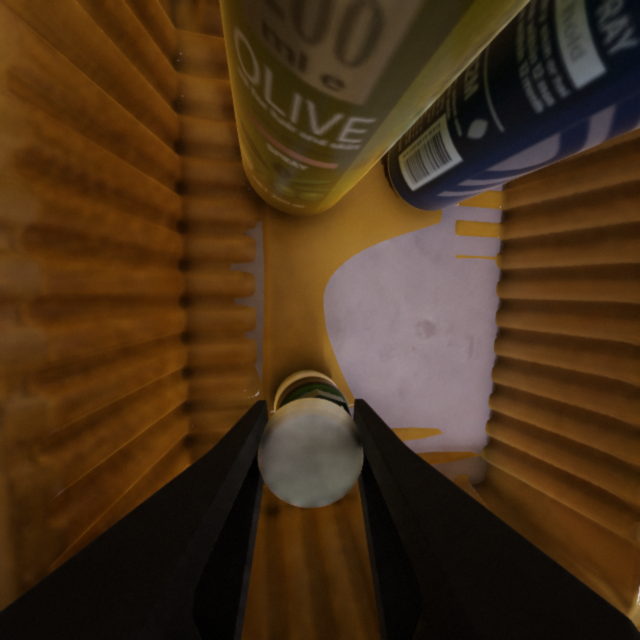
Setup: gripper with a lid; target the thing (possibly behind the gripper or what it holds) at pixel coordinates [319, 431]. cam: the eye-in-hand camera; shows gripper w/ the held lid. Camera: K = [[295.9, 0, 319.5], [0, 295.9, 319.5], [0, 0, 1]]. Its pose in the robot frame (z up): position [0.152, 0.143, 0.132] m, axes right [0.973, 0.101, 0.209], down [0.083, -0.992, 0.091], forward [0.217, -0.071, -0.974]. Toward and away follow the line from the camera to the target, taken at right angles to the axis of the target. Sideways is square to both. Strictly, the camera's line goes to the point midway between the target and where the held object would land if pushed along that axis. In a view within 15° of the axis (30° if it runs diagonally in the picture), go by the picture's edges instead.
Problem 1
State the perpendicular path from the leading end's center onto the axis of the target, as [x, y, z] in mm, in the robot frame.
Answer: [4.6, 0.7, 0.0]
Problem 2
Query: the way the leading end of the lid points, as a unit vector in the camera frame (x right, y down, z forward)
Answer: [-0.02, -0.14, 0.99]
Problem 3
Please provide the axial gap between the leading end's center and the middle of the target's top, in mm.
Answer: 7.9 mm
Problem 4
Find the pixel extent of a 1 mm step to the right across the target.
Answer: 2.8
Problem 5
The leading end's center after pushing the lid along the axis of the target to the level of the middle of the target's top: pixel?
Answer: [307, 433]
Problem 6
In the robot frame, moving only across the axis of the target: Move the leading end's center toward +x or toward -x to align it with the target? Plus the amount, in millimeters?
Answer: +x, 4.6 mm
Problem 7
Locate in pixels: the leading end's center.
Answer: [311, 444]
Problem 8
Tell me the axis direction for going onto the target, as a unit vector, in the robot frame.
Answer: [0.00, 0.00, -1.00]
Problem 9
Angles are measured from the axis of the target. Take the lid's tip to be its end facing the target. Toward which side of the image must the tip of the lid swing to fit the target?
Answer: Left
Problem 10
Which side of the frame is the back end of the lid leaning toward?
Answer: Left
